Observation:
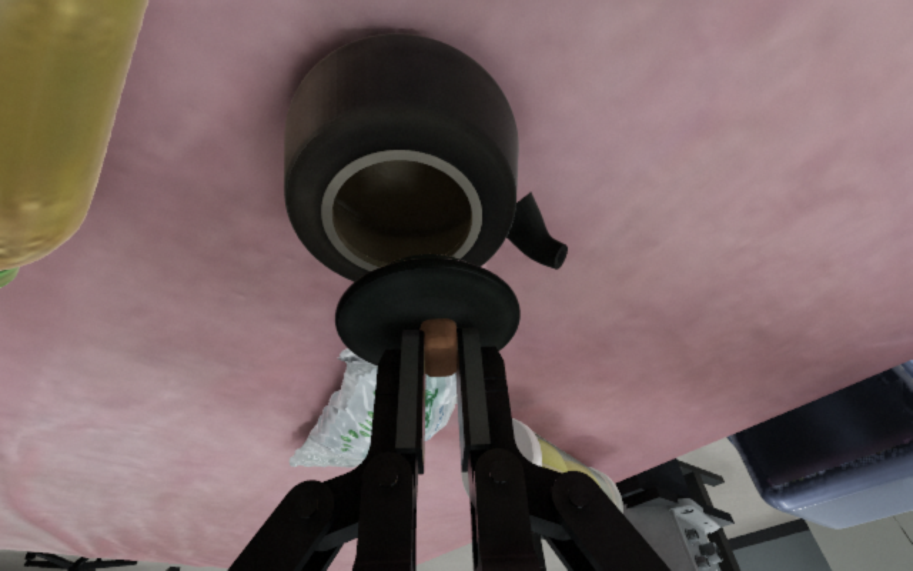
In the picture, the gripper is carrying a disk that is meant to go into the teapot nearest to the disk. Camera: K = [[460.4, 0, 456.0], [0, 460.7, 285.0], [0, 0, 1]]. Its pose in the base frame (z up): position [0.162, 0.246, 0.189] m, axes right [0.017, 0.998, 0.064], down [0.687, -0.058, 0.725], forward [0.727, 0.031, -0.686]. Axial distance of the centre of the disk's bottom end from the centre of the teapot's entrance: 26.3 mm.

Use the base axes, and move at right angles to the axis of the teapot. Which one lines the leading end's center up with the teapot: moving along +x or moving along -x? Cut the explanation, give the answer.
-x

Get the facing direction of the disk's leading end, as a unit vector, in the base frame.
[-0.05, 0.00, -1.00]

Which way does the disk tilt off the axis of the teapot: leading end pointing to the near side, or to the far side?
near side

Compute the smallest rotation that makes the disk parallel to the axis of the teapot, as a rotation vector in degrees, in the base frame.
[0, -3, 0]

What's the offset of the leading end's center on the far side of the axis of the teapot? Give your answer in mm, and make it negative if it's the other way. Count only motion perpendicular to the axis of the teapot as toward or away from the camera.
11.4

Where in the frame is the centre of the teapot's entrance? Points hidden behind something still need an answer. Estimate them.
(403,221)

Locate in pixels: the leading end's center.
(428,296)

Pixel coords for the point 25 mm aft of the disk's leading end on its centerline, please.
(430,358)

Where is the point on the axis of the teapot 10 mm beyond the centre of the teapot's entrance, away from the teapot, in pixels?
(402,239)

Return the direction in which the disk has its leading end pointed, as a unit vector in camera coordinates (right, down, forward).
[-0.07, -0.76, 0.65]

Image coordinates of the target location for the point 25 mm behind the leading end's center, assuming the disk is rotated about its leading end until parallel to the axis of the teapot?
(429,356)

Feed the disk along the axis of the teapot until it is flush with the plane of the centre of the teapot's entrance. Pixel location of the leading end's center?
(426,245)
